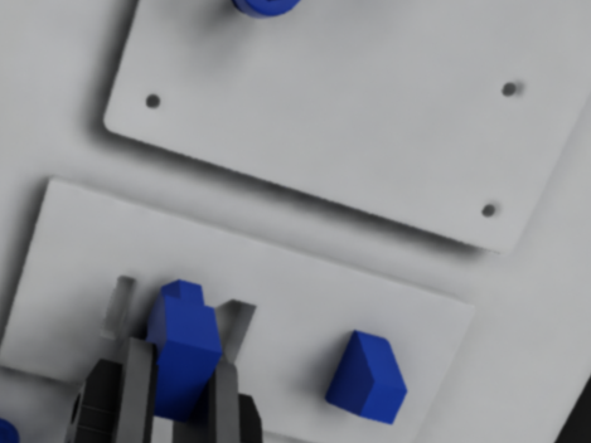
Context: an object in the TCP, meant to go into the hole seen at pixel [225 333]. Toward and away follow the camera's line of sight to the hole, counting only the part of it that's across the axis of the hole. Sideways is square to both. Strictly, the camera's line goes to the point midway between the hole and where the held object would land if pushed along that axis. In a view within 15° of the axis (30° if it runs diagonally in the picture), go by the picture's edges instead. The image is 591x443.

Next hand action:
Tilt the object's back end 7.9° right and 11.3° toward the camera, pivoting on its leading end. Shift the object 10.6 mm right and 12.9 mm away from the camera. Then push it straight in.
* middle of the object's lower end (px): (171, 308)
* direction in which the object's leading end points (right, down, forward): [-0.01, -0.45, 0.89]
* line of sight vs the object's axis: 37.6°
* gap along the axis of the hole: 2.6 mm
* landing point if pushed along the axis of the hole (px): (170, 304)
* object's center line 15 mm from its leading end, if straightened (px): (179, 336)
